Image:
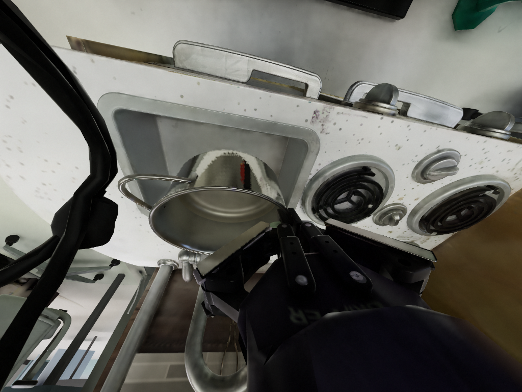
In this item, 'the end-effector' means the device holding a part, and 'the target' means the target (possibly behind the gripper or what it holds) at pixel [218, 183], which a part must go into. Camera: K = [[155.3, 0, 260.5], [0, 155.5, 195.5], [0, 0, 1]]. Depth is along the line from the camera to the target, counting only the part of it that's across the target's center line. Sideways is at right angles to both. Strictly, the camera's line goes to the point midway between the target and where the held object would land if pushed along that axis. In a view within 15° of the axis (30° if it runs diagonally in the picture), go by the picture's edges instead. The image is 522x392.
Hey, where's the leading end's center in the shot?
[230, 187]

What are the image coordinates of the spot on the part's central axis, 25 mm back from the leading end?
[229, 203]

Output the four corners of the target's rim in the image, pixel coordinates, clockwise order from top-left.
[107, 105], [312, 141], [280, 226], [148, 214]

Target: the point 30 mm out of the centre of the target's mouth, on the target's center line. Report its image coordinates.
[213, 196]

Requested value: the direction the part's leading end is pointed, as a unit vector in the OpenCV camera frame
[-0.05, -0.76, 0.64]

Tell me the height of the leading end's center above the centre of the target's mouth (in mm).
31

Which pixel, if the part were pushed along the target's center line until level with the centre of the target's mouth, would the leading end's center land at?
[233, 174]

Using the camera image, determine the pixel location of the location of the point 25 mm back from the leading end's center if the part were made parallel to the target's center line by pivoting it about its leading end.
[227, 200]

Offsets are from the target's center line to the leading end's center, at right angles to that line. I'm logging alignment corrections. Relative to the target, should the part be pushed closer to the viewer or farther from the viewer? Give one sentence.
It should be pushed farther from the viewer.

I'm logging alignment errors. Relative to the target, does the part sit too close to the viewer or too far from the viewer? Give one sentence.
It sits too close to the viewer.

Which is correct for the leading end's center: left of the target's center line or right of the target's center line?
right

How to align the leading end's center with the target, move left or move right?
left

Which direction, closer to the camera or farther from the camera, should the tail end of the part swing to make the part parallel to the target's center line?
closer

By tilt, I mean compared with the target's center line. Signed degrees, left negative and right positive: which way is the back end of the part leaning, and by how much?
+5°
